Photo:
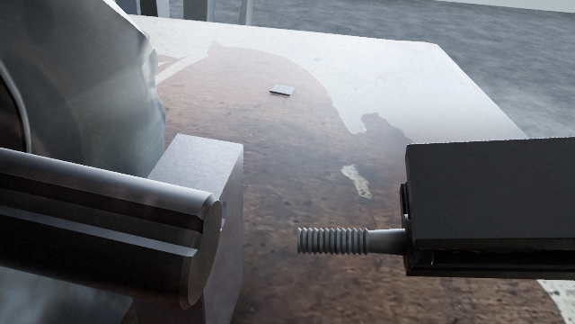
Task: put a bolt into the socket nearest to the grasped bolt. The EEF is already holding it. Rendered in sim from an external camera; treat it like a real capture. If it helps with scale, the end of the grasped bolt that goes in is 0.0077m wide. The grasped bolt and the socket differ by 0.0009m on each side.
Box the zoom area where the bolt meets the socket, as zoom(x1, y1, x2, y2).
zoom(110, 44, 390, 324)
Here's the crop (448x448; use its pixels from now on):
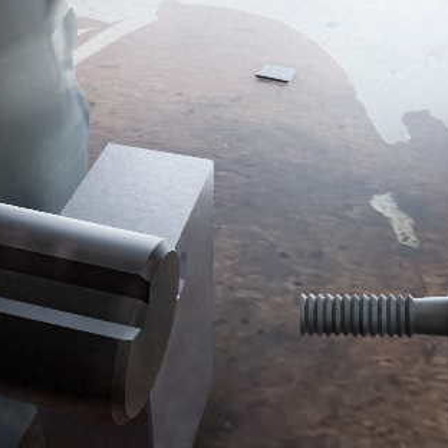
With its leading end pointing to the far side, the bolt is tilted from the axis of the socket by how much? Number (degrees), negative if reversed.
4
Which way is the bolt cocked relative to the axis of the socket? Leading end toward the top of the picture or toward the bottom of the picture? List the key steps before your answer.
Leading end at (302, 314)
20 mm back along its center line: (413, 316)
If it were straight, that would be at (412, 335)
The difference has a component of 19.4 px toward the top of the picture
At about 5.69 px/mm, that's 19.4 / 5.69 = 3.4 mm
Its back end leans asin(3.4 / 20) = 10° that way, so its leading end points toward the bottom of the picture
=> Down
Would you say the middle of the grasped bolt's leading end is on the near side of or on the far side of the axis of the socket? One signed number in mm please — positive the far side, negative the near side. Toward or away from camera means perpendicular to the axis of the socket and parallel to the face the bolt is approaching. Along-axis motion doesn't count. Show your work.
Leading end at (302, 314), socket at (179, 276)
Gap along the axis ≈ 24.0 mm
Pushed straight in, it lands at (175, 291)
Its miss has a component of 1.4 px to the near side
Scale that way ≈ 1.22 px/mm
Offset = 1.4 / 1.22 = 1.1 mm
=> -1.1
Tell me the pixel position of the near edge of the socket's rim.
(173, 274)
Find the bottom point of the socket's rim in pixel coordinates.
(174, 301)
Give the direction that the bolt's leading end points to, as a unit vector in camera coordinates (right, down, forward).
[-0.99, 0.02, 0.15]
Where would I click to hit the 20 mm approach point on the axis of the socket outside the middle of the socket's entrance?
(284, 295)
